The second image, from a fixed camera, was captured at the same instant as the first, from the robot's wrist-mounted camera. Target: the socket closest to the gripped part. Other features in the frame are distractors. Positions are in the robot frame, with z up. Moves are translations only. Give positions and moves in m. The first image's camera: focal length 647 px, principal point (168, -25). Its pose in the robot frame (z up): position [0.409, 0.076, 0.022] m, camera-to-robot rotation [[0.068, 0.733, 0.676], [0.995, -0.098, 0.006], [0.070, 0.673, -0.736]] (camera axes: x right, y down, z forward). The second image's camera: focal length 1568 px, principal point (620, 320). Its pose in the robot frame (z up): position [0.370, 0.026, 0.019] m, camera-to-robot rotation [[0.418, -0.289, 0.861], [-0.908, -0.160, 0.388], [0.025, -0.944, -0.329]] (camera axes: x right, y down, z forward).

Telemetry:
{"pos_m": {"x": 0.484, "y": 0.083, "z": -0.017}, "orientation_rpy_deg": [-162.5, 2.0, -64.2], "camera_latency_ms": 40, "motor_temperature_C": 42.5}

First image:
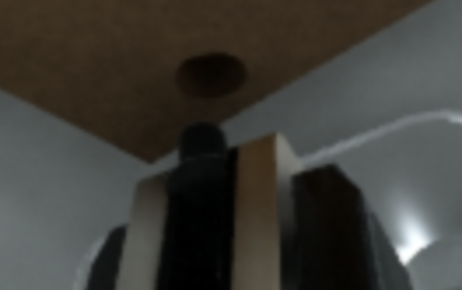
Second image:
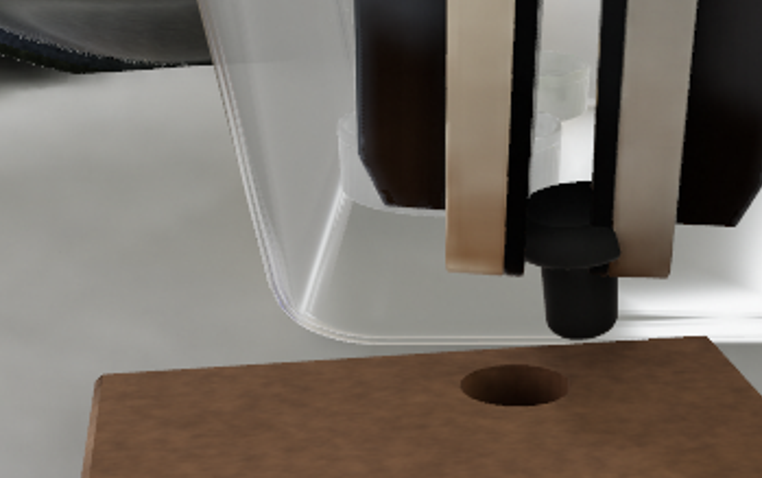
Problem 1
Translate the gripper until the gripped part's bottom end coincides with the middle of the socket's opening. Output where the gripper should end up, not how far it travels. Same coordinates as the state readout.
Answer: {"x": 0.476, "y": 0.085, "z": -0.020}

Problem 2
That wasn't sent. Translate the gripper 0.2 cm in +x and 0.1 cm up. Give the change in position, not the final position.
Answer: {"x": 0.002, "y": 0.000, "z": 0.001}

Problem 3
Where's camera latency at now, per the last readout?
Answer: 40 ms
